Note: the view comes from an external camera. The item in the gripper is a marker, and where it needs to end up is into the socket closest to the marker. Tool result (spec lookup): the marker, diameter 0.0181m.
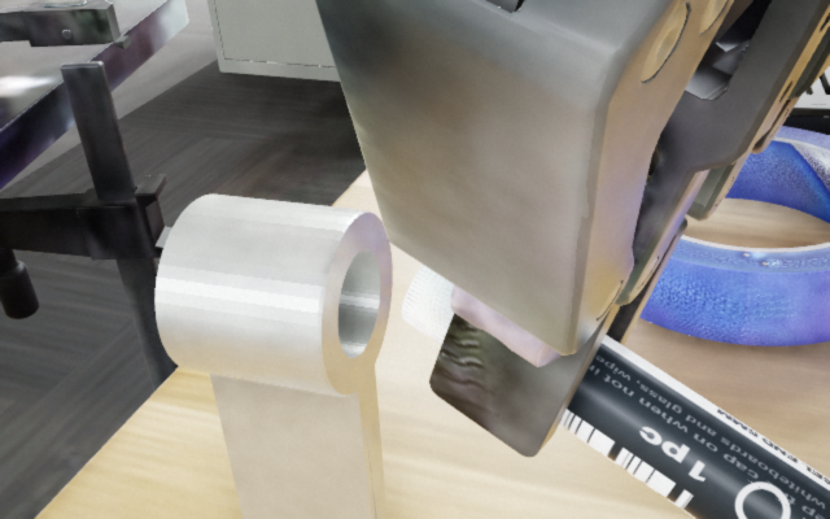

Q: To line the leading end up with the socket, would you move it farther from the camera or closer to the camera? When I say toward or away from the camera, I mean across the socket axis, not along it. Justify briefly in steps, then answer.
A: Leading end at (431, 278), socket at (360, 303)
Gap along the axis ≈ 11.6 mm
Pushed straight in, it lands at (372, 270)
Its miss has a component of 7.7 px farther from the camera
Scale that way ≈ 1.95 px/mm
Offset = 7.7 / 1.95 = 3.9 mm
Answer: closer
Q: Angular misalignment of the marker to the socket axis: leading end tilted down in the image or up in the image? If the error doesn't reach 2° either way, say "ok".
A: up
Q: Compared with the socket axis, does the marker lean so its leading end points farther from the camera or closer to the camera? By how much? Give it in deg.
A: farther, 1°
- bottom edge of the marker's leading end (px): (405, 320)
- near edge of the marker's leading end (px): (415, 274)
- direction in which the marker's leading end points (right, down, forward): [-0.79, -0.52, 0.32]
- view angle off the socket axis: 69°
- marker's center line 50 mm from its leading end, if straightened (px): (717, 315)
